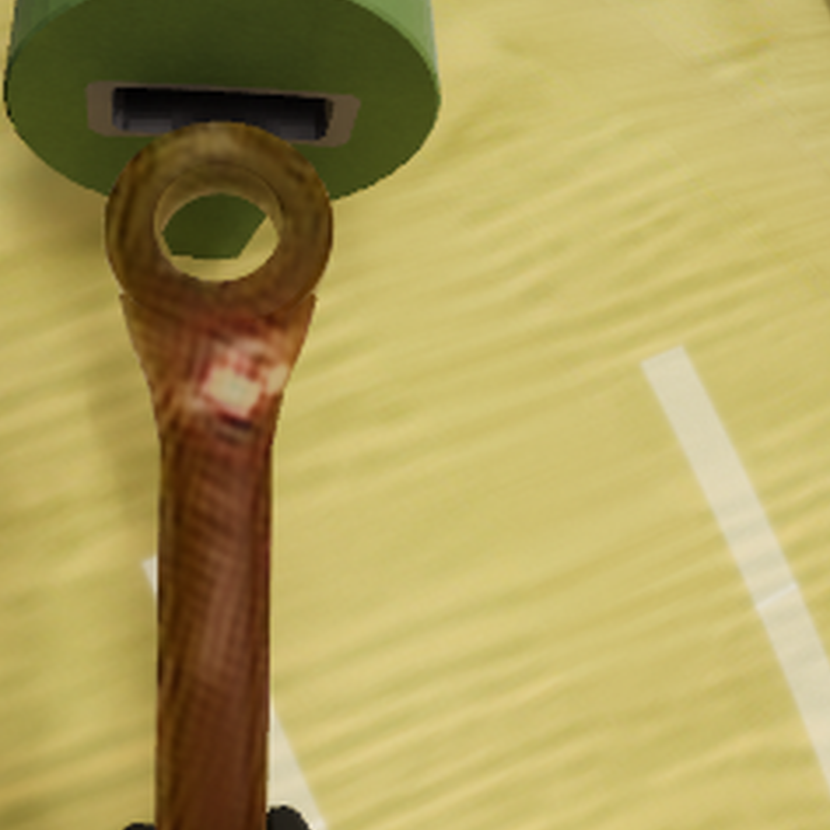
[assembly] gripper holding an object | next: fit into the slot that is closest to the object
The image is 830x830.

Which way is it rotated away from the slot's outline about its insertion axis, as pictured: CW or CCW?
CCW
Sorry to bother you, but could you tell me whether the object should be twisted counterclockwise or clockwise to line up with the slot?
Clockwise
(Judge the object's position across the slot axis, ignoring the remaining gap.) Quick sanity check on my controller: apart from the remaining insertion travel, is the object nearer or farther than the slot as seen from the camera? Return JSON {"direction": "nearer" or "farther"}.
{"direction": "nearer"}
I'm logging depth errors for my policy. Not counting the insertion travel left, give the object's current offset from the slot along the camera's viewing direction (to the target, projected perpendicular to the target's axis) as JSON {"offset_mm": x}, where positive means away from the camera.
{"offset_mm": -3.8}
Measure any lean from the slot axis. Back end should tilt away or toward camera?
toward
